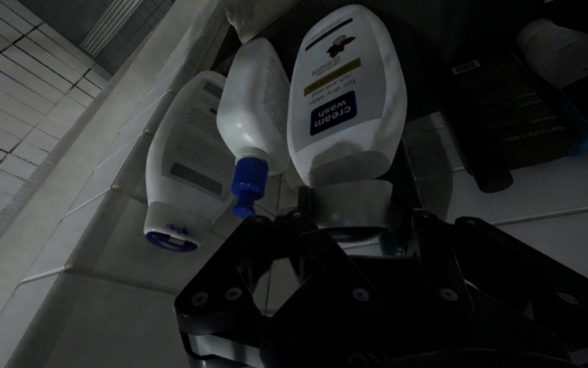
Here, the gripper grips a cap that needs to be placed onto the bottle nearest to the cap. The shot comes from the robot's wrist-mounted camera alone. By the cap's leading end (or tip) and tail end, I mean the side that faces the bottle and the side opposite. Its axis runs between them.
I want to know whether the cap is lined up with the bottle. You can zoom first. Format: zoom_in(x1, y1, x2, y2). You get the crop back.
zoom_in(220, 110, 380, 270)
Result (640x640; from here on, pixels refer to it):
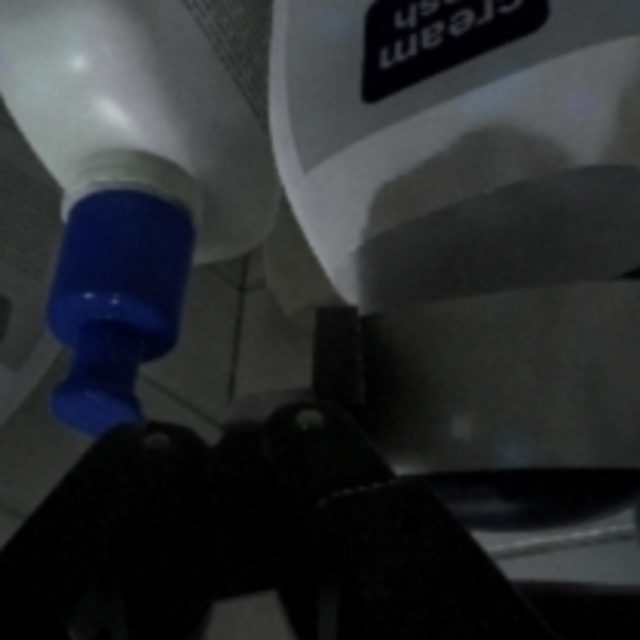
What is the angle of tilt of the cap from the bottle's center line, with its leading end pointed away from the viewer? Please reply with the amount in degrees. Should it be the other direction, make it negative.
-20
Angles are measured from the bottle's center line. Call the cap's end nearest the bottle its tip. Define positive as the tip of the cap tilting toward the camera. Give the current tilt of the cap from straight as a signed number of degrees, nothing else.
20
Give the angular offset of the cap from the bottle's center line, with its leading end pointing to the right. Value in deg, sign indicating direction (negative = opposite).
1
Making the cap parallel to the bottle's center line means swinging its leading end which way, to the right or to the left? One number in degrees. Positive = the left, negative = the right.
1
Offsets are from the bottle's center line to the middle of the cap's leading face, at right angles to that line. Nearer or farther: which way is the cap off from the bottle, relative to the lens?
Farther
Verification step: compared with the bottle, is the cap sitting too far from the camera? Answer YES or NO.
YES
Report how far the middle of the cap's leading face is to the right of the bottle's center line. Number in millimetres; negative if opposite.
-0.4
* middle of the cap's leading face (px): [500, 319]
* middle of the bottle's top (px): [498, 256]
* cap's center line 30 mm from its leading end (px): [509, 502]
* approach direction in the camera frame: [0.06, -0.82, 0.57]
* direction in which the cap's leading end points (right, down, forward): [0.01, -0.97, 0.26]
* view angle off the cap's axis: 77°
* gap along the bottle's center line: 11.2 mm
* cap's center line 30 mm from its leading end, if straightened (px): [511, 486]
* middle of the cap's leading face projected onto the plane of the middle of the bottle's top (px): [496, 264]
